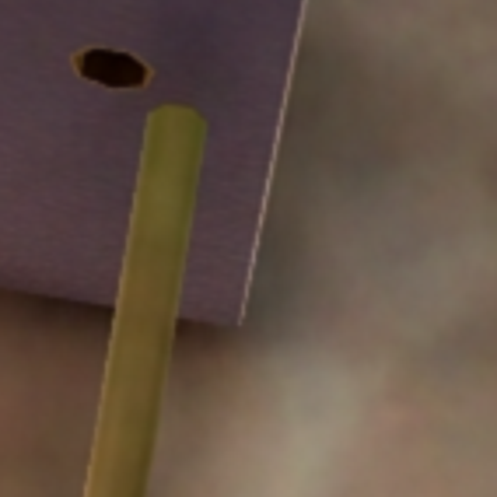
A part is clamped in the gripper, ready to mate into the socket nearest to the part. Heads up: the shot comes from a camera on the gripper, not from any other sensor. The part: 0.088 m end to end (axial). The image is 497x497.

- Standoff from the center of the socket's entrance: 2.9 mm
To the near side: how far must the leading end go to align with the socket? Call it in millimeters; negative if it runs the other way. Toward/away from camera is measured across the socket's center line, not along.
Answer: -0.6
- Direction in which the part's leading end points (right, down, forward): [0.17, -0.94, 0.29]
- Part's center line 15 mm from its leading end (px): (140, 331)
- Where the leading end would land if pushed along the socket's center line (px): (185, 78)
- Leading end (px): (177, 120)
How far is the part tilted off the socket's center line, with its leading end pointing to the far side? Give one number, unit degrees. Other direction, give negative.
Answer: 5
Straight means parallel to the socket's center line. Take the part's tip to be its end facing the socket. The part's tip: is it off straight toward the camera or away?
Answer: Away, by 5°.
